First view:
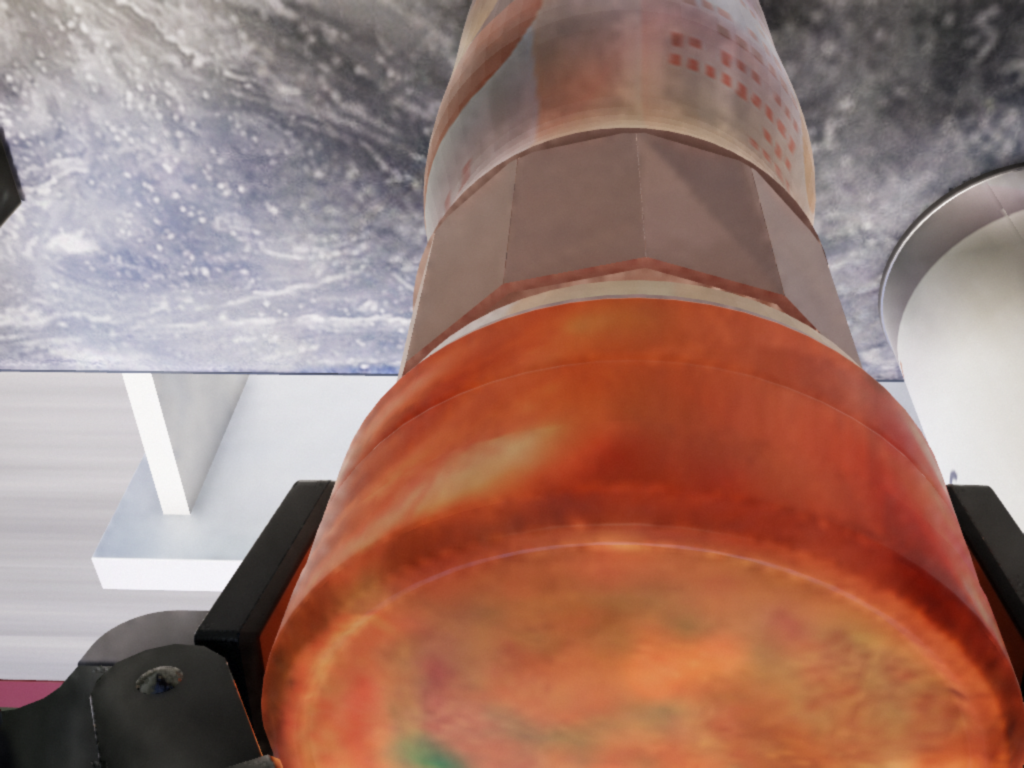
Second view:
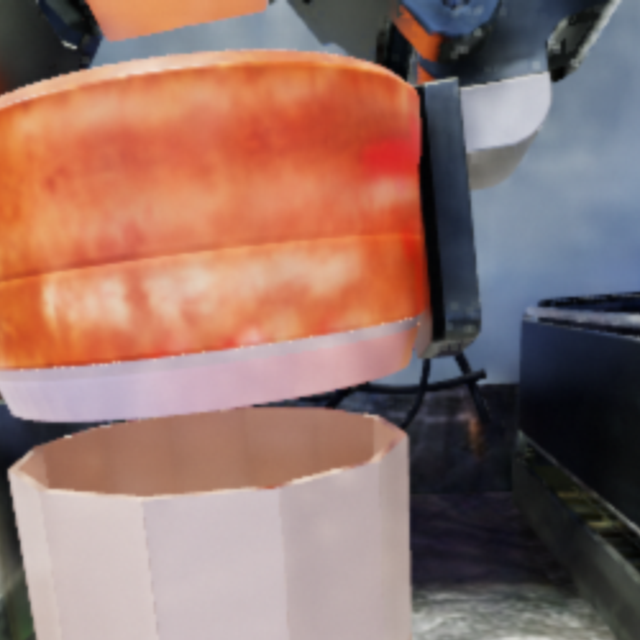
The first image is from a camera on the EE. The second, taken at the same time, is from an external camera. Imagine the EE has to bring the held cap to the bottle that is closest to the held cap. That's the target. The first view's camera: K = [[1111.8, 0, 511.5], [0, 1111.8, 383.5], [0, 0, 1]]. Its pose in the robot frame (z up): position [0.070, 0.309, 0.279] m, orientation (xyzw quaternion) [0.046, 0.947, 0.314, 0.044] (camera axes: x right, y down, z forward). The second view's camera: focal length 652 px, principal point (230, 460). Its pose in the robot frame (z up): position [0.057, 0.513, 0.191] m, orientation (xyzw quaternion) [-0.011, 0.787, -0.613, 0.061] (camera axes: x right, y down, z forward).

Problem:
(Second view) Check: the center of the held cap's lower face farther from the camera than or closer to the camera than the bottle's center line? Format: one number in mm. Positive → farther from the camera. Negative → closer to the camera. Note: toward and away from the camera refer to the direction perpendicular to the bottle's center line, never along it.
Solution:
3
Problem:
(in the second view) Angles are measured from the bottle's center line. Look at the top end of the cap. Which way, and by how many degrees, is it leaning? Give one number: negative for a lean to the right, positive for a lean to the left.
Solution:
+2.3°
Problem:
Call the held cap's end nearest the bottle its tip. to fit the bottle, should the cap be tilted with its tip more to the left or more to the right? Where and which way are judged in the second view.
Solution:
left
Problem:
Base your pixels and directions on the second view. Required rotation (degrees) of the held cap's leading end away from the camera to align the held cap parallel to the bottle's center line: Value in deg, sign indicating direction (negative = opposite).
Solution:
0.3
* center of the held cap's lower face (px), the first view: (633, 509)
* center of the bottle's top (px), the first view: (625, 473)
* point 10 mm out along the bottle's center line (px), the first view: (627, 526)
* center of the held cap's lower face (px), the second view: (210, 379)
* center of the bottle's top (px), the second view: (208, 441)
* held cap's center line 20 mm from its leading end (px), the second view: (195, 257)
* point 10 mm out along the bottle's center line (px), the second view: (203, 382)
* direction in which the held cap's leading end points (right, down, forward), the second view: [0.12, 0.96, 0.24]
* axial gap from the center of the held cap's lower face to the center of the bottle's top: 10 mm
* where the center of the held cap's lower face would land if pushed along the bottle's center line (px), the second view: (216, 437)
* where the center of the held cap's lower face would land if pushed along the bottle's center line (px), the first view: (631, 456)
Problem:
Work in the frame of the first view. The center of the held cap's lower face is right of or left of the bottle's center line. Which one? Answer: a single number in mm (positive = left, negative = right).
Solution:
-1
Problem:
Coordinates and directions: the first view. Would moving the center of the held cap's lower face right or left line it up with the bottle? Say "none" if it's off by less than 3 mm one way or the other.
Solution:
none
